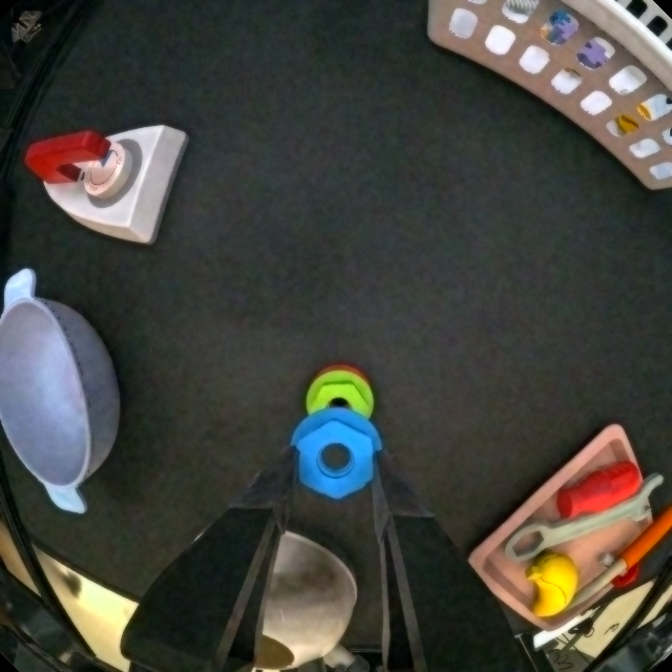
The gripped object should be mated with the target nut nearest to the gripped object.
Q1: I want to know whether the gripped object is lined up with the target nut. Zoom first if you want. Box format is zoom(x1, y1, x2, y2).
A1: zoom(230, 350, 400, 520)
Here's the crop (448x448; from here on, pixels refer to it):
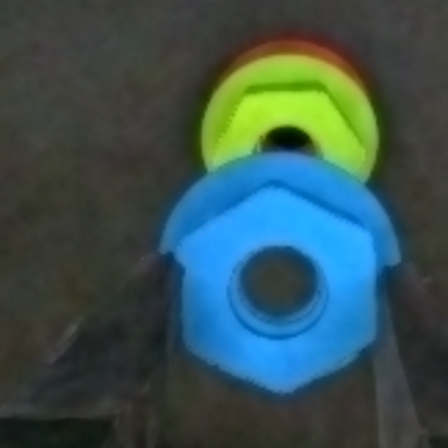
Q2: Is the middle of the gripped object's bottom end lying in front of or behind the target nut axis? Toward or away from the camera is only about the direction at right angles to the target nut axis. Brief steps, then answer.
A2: Leading end at (279, 269), target nut at (287, 159)
Gap along the axis ≈ 34.6 mm
Pushed straight on, it lands at (286, 191)
Its miss has a component of 31.4 px away from the viewer
Scale that way ≈ 5.25 px/mm
Offset = 31.4 / 5.25 = 6.0 mm
=> behind
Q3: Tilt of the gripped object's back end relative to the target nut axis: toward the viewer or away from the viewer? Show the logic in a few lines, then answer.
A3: Leading end at (279, 269)
10 mm back along its center line: (278, 287)
If it were straight, that would be at (275, 300)
The difference has a component of 13.0 px toward the viewer
At about 6.76 px/mm, that's 13.0 / 6.76 = 1.9 mm
Its back end leans asin(1.9 / 10) = 11° that way, so its leading end points away from the viewer
=> toward
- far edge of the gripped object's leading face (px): (267, 380)
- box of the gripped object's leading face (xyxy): [159, 151, 399, 379]
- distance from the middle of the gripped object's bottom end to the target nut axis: 6.0 mm
